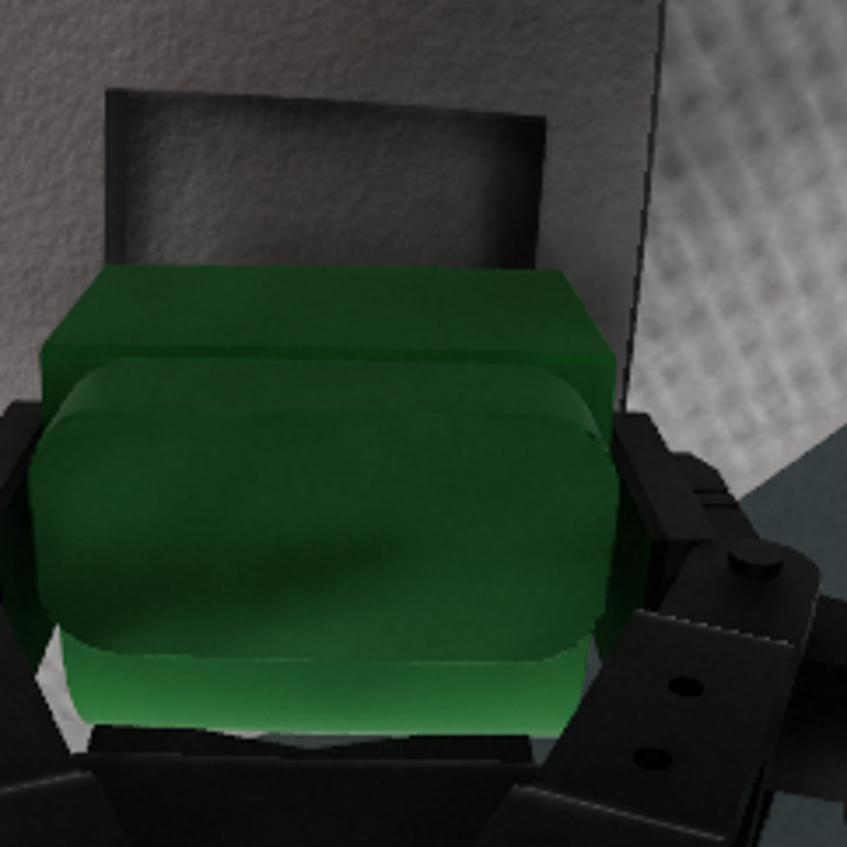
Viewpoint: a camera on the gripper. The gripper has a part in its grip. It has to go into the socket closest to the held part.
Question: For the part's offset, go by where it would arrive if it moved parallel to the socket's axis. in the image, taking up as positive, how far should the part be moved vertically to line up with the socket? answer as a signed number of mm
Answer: +20 mm

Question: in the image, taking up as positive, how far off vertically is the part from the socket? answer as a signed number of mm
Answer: -20 mm

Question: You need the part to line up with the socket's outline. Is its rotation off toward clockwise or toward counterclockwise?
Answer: It's off toward counterclockwise.

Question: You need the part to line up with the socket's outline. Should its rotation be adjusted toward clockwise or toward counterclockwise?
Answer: It should be adjusted toward clockwise.

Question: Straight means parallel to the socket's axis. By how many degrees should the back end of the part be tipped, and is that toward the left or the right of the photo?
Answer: 10°, toward the left.

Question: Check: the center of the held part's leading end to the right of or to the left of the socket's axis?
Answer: right

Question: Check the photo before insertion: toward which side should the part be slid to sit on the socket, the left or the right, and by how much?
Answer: The left, 6 mm
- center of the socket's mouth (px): (309, 309)
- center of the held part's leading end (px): (331, 473)
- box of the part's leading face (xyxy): [104, 264, 564, 660]
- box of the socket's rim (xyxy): [104, 88, 547, 530]
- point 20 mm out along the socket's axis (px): (276, 346)
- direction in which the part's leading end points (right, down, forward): [0.06, -0.35, 0.93]
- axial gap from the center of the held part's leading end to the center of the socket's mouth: 12 mm
